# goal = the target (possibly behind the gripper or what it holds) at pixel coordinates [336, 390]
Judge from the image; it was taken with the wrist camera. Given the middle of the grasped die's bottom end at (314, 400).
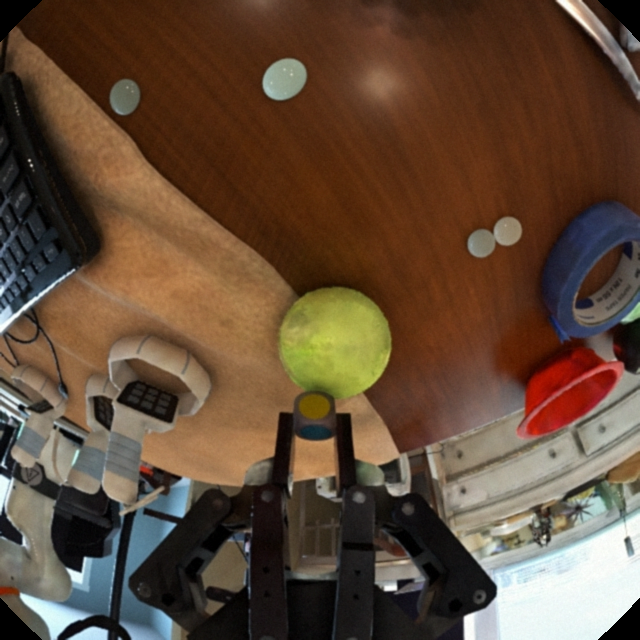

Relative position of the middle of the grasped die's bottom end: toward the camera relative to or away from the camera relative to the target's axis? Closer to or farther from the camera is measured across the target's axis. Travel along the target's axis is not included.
Away
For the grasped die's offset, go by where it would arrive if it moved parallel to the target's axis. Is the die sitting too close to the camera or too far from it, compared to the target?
Too far
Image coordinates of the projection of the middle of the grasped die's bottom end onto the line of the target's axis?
(336, 395)
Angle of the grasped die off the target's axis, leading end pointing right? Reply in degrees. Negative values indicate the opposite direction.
0
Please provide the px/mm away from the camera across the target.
1.1
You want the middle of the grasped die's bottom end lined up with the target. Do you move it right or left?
Right
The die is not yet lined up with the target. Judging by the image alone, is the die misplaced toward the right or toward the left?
Toward the left
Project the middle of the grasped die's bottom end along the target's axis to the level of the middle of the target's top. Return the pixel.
(314, 395)
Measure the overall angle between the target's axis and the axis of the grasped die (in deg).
3
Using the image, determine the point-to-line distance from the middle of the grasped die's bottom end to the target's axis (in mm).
12.2
